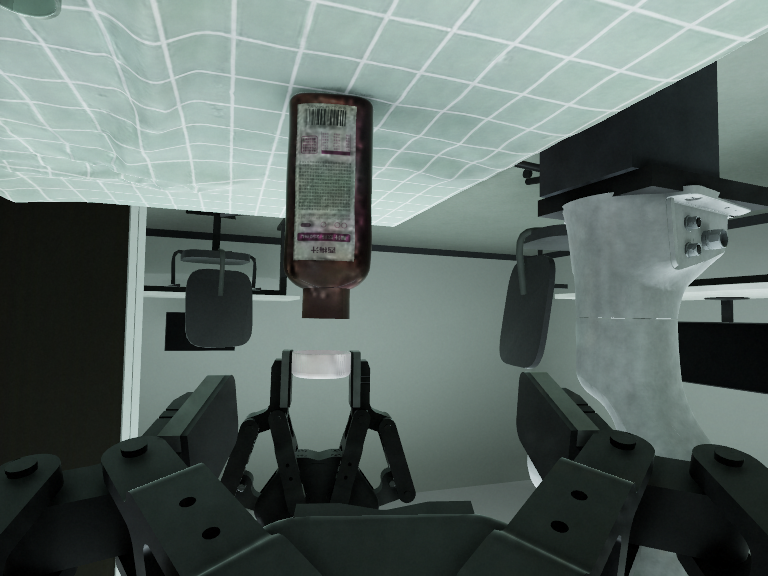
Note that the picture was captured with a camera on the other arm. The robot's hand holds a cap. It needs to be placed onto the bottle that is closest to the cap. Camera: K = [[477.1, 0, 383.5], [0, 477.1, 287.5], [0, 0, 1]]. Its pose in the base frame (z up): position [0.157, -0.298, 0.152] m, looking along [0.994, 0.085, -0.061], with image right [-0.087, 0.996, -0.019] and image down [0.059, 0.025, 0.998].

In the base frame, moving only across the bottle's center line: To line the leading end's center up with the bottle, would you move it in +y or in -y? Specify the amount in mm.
+y, 1.9 mm

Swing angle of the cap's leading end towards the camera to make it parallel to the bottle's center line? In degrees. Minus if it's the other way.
-0.1

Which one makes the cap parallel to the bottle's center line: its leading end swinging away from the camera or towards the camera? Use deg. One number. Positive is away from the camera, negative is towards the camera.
0.1

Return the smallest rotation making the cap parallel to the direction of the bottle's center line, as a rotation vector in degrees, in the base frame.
[0, 0, 0]

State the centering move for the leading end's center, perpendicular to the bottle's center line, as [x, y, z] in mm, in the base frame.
[10.0, 1.9, 0.0]

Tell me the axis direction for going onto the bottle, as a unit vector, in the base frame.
[0.00, 0.00, -1.00]
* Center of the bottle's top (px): (325, 318)
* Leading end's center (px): (321, 351)
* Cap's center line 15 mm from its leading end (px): (321, 373)
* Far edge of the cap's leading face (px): (321, 349)
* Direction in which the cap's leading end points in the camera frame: [0.02, -1.00, 0.06]
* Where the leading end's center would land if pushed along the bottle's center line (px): (322, 318)
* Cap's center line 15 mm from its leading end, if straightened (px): (321, 373)
